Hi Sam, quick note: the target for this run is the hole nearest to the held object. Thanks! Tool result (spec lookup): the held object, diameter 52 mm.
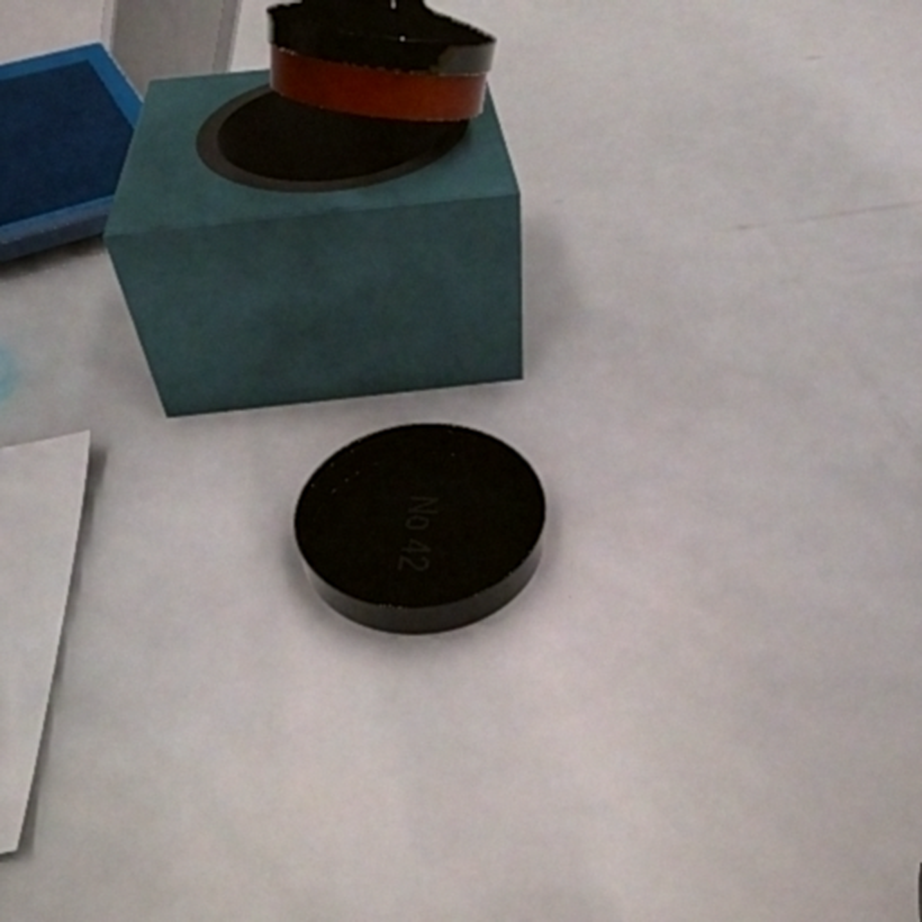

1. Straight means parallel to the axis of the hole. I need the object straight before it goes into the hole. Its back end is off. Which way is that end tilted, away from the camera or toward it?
Away from the camera.
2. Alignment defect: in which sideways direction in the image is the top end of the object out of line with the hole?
Right
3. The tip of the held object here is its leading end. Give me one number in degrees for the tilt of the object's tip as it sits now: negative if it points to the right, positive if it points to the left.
+12°
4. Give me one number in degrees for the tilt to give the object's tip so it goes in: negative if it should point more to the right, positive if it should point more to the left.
-12°
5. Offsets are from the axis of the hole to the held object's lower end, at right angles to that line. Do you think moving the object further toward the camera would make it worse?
Yes
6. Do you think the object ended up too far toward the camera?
Yes
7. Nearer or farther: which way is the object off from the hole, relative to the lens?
Nearer
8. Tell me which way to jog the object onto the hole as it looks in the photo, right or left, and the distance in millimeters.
Left, 11.4 millimeters
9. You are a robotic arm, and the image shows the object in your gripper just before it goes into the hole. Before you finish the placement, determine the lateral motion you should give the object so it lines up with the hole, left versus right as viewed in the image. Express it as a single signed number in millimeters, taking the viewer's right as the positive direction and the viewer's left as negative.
-11.4 mm
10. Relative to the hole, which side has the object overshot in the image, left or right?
Right
